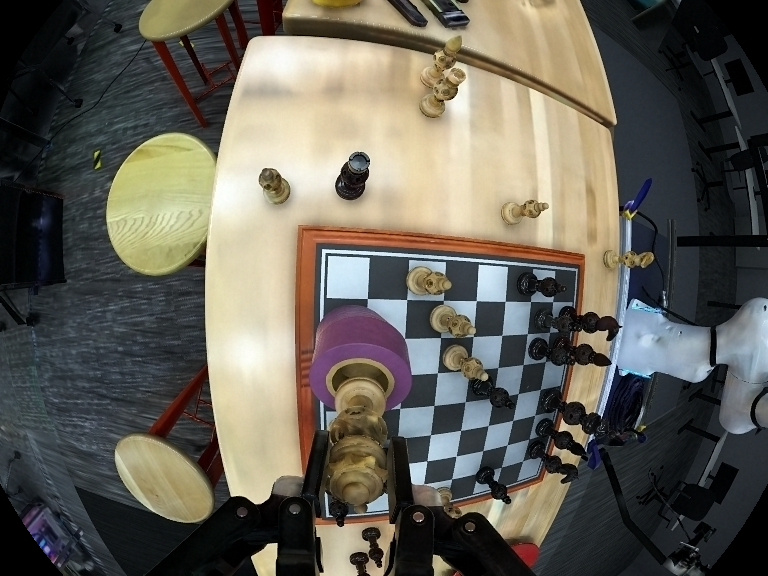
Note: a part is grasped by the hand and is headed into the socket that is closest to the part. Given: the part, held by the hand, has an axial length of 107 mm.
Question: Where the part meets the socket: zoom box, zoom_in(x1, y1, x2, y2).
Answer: zoom_in(200, 256, 520, 576)
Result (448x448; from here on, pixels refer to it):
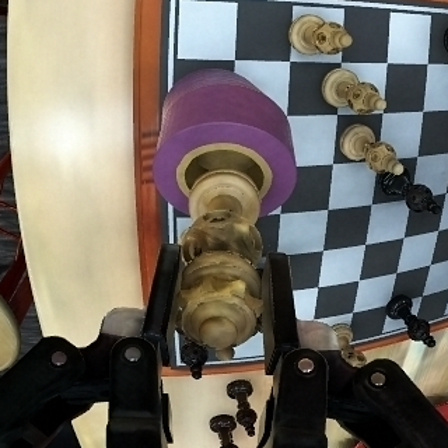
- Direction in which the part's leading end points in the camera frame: [-0.08, 0.01, 1.00]
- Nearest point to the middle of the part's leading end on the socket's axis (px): [223, 193]
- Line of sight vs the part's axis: 21.1°
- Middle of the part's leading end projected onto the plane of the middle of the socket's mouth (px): [225, 186]

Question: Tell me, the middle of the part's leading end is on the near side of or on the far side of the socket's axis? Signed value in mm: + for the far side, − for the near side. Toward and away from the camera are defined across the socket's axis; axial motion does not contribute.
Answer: 5.5

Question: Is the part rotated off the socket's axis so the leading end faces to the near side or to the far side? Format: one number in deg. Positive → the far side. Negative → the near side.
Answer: 27.7

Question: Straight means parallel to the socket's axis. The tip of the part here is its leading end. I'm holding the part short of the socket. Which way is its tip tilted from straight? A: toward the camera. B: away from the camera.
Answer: B
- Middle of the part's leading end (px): [224, 201]
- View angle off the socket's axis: 45.8°
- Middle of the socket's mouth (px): [224, 179]
